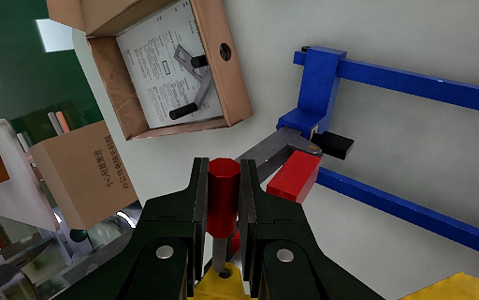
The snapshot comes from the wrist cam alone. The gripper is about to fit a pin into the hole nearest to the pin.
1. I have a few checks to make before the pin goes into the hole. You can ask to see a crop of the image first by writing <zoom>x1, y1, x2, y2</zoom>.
<zoom>140, 200, 240, 300</zoom>
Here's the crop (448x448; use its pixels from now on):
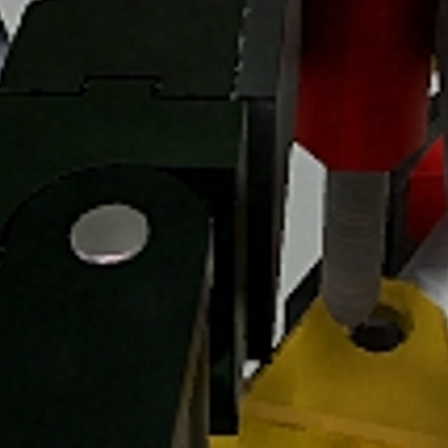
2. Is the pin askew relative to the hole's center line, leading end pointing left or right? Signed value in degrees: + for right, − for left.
1
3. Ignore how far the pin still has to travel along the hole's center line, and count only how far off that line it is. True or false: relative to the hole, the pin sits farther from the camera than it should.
False
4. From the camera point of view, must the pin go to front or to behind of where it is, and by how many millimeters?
To behind, 7.5 mm
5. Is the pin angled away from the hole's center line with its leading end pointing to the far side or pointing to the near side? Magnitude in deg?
far side, 3 degrees
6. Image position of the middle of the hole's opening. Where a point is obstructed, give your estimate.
[377, 324]
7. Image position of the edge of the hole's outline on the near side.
[375, 349]
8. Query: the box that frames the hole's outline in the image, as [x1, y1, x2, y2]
[347, 300, 407, 349]
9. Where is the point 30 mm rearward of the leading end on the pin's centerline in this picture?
[361, 90]
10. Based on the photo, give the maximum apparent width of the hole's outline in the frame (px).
59 px
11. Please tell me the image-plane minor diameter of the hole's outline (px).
49 px
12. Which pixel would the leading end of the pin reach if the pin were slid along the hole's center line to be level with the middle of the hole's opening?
[344, 381]
